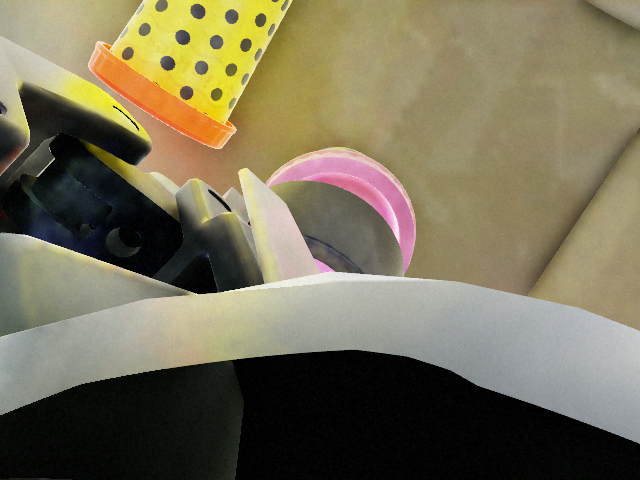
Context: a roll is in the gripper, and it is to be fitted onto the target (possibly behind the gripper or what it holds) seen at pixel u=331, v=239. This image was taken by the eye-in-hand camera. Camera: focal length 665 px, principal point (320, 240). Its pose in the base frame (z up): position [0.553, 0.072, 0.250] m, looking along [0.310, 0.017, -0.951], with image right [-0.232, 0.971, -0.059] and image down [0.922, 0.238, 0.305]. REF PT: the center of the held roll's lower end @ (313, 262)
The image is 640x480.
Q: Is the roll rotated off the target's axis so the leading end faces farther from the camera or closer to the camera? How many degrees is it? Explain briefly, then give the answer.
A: Leading end at (313, 262)
10 mm back along its center line: (303, 283)
If it were straight, that would be at (310, 277)
The difference has a component of 8.2 px farther from the camera
At about 3.9 px/mm, that's 8.2 / 3.9 = 2.1 mm
Its rear end leans asin(2.1 / 10) = 12° that way, so its leading end points closer to the camera
Final answer: 12 degrees closer

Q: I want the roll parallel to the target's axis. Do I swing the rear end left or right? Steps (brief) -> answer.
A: Leading end at (313, 262)
10 mm back along its center line: (303, 283)
If it were straight, that would be at (310, 277)
The difference has a component of 6.5 px left
At about 4.19 px/mm, that's 6.5 / 4.19 = 1.6 mm
Its rear end leans asin(1.6 / 10) = 9° that way, so its leading end points right
Final answer: Right

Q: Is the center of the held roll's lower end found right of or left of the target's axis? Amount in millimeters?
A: 3.9 mm left

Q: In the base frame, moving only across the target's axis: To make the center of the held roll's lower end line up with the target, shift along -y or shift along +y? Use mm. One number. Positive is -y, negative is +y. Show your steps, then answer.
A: Move right ≈ 3.9 mm, along [-0.08, 1.00, 0.00]
Move farther from the camera ≈ 3.7 mm, along [1.00, 0.08, 0.00]
y: 3.9 × 1.0 + 3.7 × 0.08 = 4.2 mm
Final answer: -4.2

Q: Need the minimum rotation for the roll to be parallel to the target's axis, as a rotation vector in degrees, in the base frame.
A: [-8, -13, 0]

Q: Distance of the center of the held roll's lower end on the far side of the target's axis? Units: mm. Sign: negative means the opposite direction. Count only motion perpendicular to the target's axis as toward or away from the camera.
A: -3.7

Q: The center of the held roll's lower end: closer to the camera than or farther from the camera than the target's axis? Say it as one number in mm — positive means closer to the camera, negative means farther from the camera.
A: 3.7
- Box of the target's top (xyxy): [250, 158, 414, 315]
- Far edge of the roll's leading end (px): (305, 334)
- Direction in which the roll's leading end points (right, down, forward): [0.24, -0.47, 0.85]
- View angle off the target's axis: 18 degrees
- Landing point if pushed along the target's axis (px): (321, 225)
